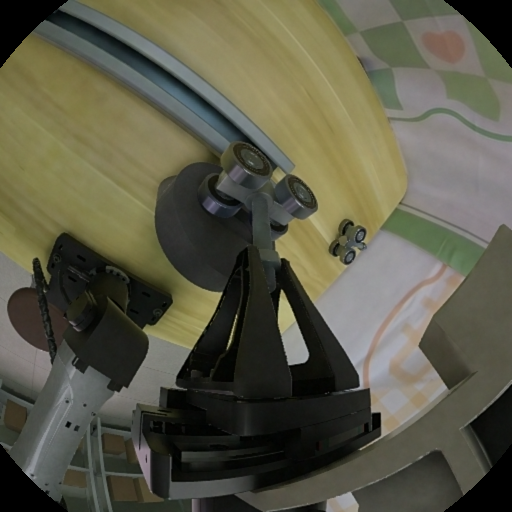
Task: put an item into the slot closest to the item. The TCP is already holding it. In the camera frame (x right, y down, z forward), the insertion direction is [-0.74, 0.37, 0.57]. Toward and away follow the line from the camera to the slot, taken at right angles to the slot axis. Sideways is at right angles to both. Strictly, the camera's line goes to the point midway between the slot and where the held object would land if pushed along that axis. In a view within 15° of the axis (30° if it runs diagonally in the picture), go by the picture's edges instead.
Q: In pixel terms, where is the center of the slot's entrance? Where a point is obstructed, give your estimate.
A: [233, 216]
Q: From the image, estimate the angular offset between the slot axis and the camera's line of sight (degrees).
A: 55.6 degrees
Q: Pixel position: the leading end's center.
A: [242, 211]
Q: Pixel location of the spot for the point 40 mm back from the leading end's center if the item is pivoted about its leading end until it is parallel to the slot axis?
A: [280, 186]
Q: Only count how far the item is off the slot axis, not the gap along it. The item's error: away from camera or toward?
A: Toward the camera.
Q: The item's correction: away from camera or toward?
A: Away from the camera.
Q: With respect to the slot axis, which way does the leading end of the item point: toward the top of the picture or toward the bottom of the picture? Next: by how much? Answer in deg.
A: down, 8.4 degrees
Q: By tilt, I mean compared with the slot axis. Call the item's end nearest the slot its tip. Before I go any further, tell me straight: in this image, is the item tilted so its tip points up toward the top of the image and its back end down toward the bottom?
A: No
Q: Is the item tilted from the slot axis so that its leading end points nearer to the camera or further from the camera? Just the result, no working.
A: further
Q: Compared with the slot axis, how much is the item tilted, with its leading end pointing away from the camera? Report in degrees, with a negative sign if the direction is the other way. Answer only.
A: 7.3
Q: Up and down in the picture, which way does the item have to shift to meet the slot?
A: Up
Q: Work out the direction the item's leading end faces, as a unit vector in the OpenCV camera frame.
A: [-0.59, 0.42, 0.69]
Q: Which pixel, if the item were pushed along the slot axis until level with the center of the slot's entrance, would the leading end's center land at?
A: [226, 223]
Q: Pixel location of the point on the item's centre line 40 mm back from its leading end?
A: [273, 181]
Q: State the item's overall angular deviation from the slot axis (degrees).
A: 11.1 degrees
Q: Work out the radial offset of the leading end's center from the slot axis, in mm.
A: 15.2 mm
